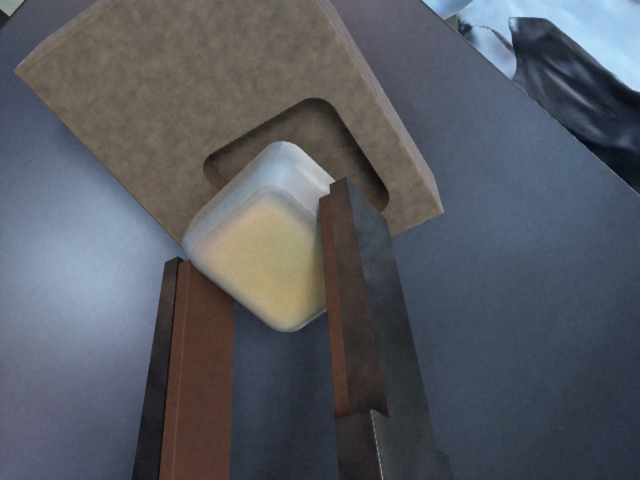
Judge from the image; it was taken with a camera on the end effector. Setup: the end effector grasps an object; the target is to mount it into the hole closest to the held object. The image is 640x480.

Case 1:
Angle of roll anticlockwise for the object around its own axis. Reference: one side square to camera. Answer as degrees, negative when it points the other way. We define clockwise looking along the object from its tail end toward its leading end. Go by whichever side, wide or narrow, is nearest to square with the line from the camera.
-28
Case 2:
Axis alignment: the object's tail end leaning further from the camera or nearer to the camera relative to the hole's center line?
Nearer
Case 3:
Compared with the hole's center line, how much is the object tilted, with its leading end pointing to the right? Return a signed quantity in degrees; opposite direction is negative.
8
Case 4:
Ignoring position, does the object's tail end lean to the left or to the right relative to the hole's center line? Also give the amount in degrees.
Left, 8 degrees
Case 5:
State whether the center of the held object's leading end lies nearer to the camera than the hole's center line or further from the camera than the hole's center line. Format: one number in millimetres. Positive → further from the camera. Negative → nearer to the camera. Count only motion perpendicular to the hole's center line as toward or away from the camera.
1.9
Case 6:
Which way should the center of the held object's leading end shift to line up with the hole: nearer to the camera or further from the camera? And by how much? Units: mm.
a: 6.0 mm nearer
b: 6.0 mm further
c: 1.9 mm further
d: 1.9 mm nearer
d
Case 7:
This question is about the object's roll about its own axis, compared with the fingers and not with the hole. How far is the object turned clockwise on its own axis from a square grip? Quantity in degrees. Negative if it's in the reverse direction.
-14
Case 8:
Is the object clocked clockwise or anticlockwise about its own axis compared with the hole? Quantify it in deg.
Anticlockwise, 14 degrees
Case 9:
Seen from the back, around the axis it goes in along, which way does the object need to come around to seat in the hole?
Clockwise
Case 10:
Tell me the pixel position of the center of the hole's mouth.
[297, 184]
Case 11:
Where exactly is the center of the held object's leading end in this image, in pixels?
[289, 229]
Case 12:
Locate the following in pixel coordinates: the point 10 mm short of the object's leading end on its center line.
[280, 255]
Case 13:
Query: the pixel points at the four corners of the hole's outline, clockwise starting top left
[193, 163], [321, 88], [397, 205], [278, 263]
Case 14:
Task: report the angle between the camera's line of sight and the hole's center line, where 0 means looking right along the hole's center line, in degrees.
32 degrees
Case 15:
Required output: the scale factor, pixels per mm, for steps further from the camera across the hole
3.5
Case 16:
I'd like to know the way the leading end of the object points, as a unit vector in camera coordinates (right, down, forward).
[0.14, -0.57, 0.81]
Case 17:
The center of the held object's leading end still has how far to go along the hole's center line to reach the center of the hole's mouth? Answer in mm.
15.4 mm
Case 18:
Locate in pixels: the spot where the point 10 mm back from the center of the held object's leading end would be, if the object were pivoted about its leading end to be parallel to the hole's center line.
[287, 257]
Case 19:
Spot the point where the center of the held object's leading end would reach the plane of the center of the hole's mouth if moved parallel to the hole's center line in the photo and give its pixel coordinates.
[291, 191]
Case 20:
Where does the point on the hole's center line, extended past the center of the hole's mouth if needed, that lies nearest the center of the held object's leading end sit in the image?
[295, 222]
